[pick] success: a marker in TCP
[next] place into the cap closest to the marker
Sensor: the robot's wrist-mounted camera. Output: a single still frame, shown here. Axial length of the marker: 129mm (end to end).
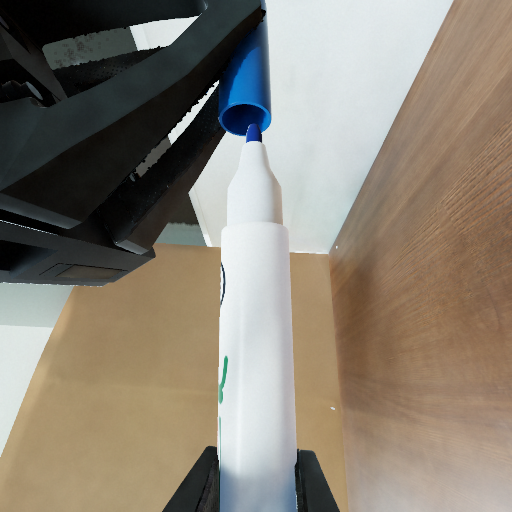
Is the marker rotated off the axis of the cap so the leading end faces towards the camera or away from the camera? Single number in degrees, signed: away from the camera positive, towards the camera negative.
1
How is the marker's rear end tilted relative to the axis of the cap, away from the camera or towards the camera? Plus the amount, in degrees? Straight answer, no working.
1° towards
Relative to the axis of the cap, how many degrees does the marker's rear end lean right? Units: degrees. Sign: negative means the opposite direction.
0
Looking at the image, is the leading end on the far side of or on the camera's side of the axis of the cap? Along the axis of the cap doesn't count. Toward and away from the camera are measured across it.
camera's side
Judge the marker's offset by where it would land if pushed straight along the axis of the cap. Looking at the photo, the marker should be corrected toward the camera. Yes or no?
No
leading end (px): [253, 124]
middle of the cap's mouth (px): [245, 120]
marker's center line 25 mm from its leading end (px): [254, 220]
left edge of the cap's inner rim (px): [221, 120]
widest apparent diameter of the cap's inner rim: 46 px
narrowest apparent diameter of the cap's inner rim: 31 px
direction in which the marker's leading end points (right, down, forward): [-0.01, -0.98, 0.17]
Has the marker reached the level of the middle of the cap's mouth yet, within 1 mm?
no
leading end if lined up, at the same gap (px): [245, 146]
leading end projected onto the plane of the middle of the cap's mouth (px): [253, 95]
